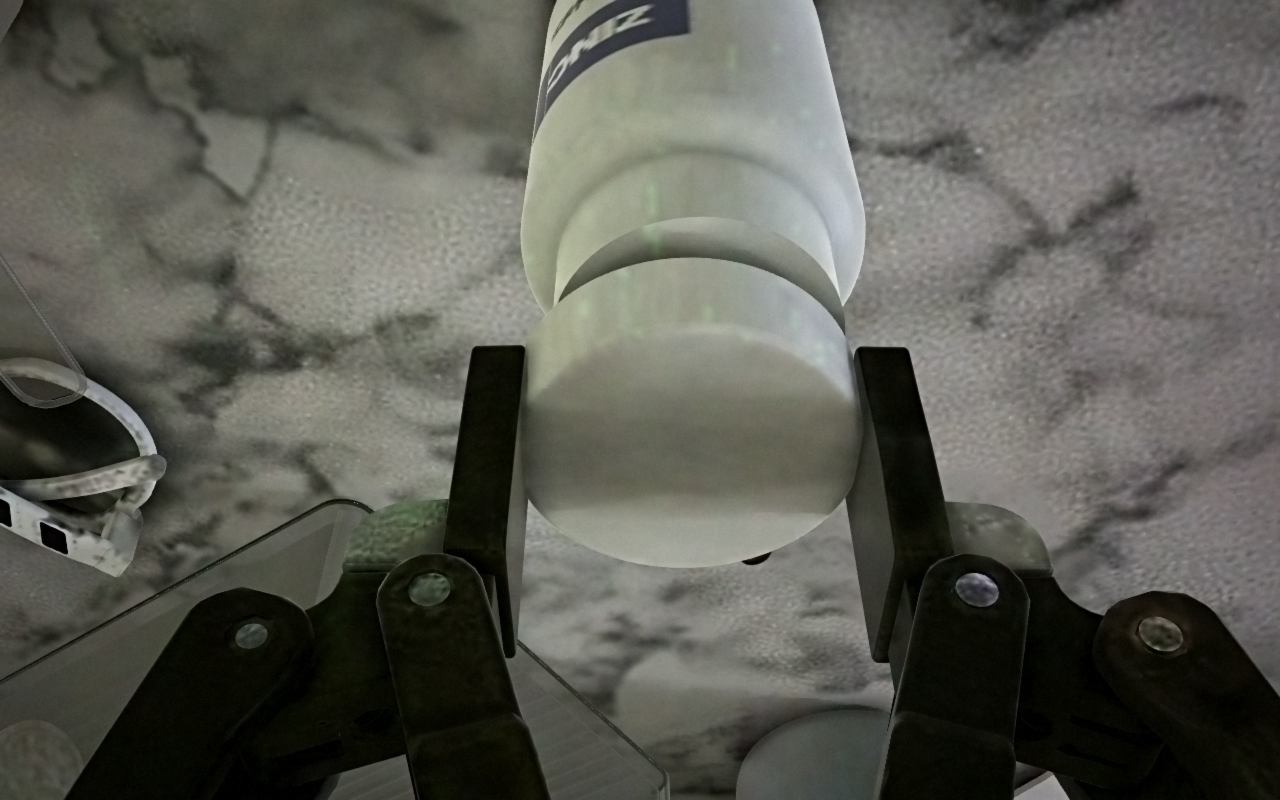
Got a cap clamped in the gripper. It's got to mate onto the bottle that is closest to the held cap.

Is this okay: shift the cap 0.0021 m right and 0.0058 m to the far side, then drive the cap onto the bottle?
No. That move goes the wrong way. Tilt the cap's tail end 4.3° to the near side, pivoting on its leading end. Move the cap 0.0021 m right and 0.0058 m to the near side. Then guide it straight on.
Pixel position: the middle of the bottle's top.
(698, 342)
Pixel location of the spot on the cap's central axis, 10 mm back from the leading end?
(687, 440)
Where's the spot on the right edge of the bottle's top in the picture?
(846, 335)
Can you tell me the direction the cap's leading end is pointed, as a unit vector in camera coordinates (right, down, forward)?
[-0.01, -0.69, 0.72]
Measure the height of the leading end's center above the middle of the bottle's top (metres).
0.0030
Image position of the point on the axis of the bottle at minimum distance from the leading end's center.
(698, 355)
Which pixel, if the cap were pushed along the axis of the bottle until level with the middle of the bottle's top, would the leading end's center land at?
(685, 376)
